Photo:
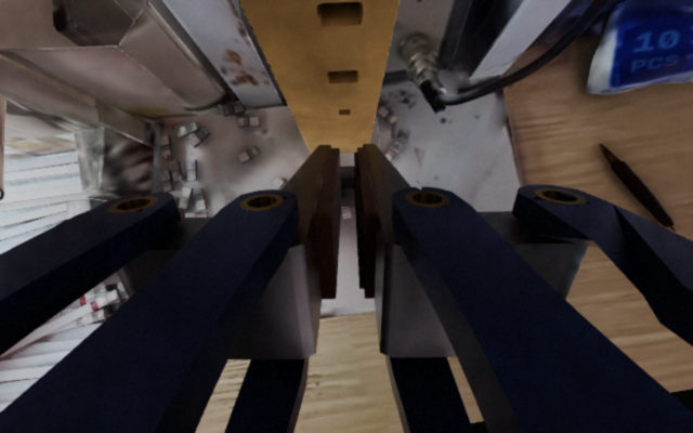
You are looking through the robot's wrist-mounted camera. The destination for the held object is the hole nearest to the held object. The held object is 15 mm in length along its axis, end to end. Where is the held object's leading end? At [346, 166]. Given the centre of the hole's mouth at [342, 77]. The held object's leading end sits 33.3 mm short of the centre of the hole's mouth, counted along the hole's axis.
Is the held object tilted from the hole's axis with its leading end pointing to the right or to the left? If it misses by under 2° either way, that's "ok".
ok
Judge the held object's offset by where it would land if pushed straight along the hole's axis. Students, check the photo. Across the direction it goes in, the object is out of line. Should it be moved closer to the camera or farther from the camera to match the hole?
Closer
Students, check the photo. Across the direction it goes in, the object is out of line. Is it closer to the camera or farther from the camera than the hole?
Farther
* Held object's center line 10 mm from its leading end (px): [347, 193]
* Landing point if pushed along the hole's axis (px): [343, 82]
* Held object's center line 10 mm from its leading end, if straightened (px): [347, 192]
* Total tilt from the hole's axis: 4.5°
